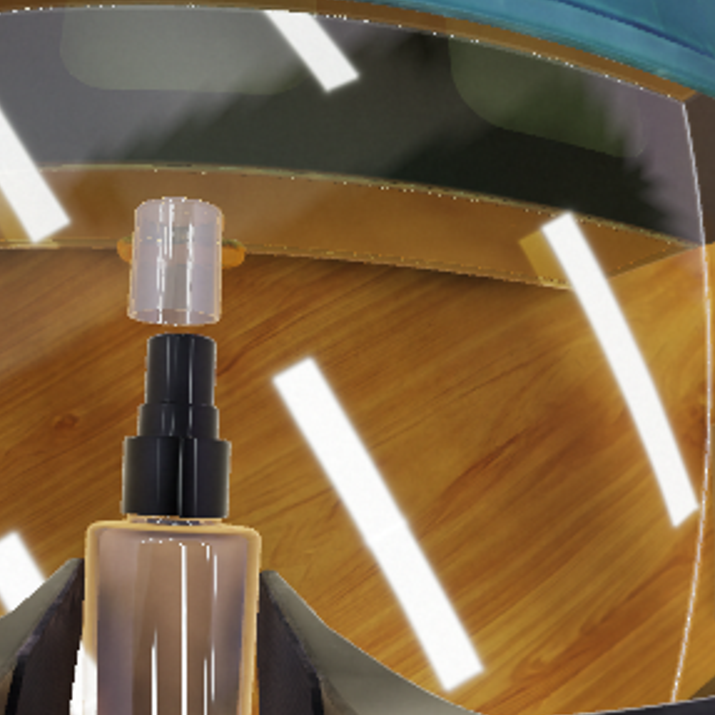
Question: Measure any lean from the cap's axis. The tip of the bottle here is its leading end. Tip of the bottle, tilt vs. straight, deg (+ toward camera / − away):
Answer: -4°

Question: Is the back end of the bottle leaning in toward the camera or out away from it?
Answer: toward

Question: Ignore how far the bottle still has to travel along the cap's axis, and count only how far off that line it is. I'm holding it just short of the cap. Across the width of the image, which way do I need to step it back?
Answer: To the left.

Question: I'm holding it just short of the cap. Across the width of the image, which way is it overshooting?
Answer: To the right.
